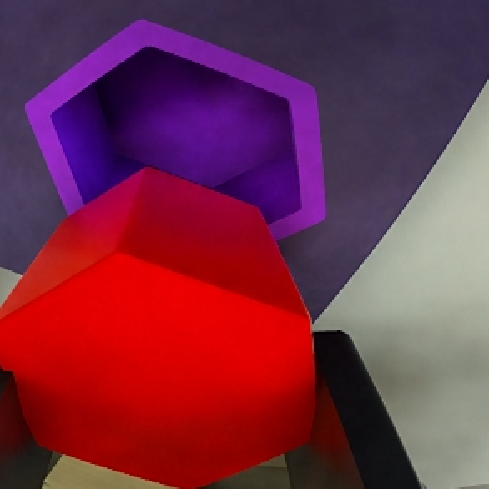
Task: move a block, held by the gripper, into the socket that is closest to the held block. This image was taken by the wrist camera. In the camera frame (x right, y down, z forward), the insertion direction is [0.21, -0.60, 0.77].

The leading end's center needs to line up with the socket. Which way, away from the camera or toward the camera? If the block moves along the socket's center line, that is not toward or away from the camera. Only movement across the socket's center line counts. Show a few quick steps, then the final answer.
Leading end at (170, 257), socket at (178, 160)
Gap along the axis ≈ 5.4 mm
Pushed straight in, it lands at (174, 239)
Its miss has a component of 77.3 px away from the camera
Scale that way ≈ 4.47 px/mm
Offset = 77.3 / 4.47 = 17.3 mm
=> Toward
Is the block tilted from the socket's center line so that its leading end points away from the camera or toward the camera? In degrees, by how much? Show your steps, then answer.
If it were straight, the block would be seen about 42° from end-on
It's seen about 23° from end-on
Its tail end leans 42 - 23 = 19° toward the camera, so its leading end points away from the camera
=> Away, 19°
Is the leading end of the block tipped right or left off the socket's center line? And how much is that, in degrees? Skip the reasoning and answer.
Left, 3°
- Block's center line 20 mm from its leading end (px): (166, 310)
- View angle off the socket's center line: 30°
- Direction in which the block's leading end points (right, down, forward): [0.10, -0.33, 0.94]
